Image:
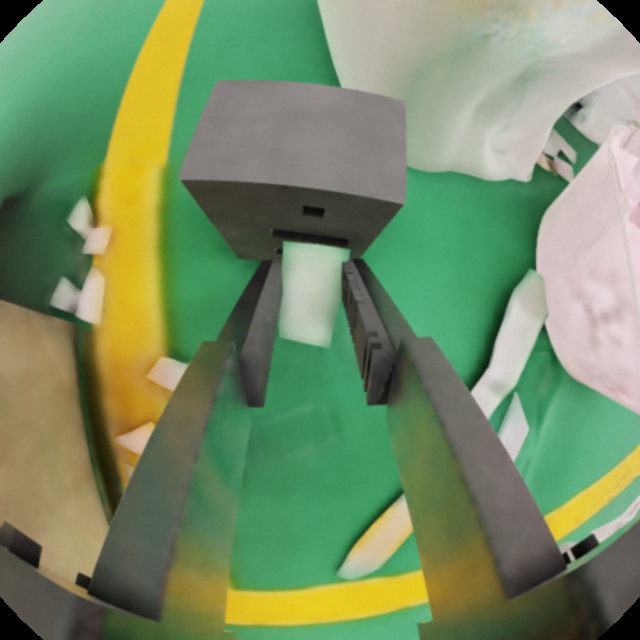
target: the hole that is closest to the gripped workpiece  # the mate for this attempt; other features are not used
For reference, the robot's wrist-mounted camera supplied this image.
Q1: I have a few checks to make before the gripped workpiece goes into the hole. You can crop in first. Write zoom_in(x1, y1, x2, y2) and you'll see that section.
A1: zoom_in(250, 190, 450, 390)
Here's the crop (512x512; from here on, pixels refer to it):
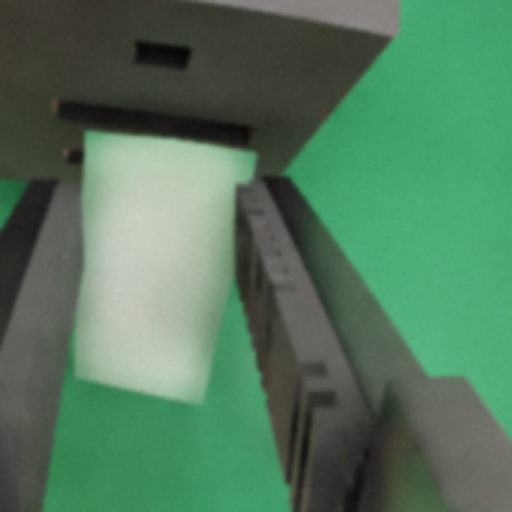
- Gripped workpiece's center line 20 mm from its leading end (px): (150, 287)

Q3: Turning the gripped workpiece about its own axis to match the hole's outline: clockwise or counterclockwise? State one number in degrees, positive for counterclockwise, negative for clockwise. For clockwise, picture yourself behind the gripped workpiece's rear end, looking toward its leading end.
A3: -7

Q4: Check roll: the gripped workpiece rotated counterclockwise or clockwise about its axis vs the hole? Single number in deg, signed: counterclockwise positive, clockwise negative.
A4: 7

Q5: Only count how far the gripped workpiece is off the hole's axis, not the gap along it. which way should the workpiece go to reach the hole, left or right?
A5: left

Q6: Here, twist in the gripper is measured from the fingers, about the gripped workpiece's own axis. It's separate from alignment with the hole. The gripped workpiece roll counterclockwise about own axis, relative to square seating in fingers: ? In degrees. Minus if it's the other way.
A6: 7
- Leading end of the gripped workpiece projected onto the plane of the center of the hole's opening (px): (175, 113)
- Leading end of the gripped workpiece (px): (171, 139)
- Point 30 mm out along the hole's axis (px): (125, 335)
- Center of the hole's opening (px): (152, 122)

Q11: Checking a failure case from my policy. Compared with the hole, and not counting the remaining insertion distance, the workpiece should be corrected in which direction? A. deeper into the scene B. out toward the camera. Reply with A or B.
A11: A

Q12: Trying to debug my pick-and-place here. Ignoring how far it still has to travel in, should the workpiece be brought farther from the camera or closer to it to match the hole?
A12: Farther

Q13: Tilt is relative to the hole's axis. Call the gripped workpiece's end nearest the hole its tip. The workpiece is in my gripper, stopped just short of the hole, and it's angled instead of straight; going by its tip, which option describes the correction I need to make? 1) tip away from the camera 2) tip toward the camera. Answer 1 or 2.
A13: 1
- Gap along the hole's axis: 3.8 mm
